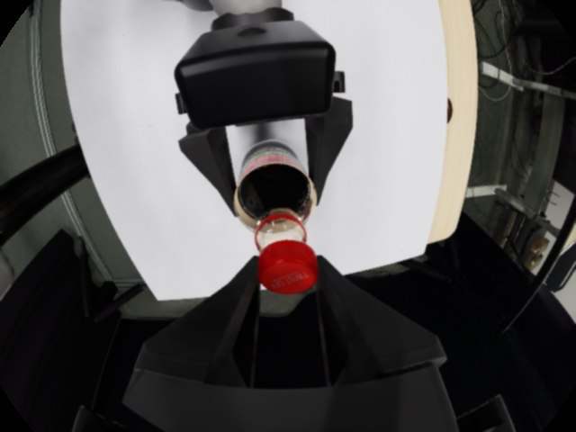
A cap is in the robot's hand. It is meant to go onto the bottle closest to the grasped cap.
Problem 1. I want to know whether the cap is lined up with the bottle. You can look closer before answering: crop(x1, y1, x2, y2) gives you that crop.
crop(240, 190, 350, 300)
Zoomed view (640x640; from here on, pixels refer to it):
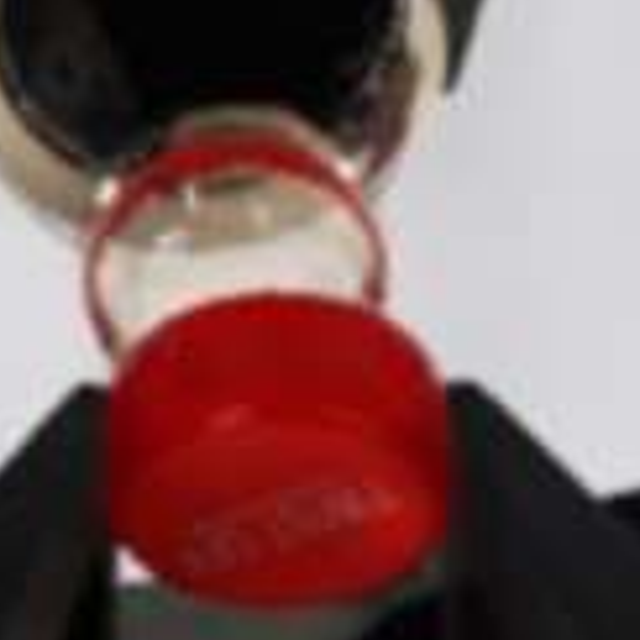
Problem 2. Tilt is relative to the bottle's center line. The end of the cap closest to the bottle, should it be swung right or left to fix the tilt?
It should be swung left.
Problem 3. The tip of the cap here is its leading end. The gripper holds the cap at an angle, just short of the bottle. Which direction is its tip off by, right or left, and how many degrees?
Right, 6 degrees
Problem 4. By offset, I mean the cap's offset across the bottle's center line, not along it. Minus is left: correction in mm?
-2 mm
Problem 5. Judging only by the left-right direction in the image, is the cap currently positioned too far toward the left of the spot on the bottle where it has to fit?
No
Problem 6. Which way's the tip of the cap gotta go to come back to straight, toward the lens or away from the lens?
Away
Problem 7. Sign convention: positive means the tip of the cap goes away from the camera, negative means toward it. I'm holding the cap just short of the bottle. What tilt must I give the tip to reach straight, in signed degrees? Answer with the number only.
7
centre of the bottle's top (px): (248, 364)
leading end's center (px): (276, 408)
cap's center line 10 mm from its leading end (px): (278, 498)
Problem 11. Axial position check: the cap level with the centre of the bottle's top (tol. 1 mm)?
no
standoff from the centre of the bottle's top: 7 mm
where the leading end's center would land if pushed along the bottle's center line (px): (268, 362)
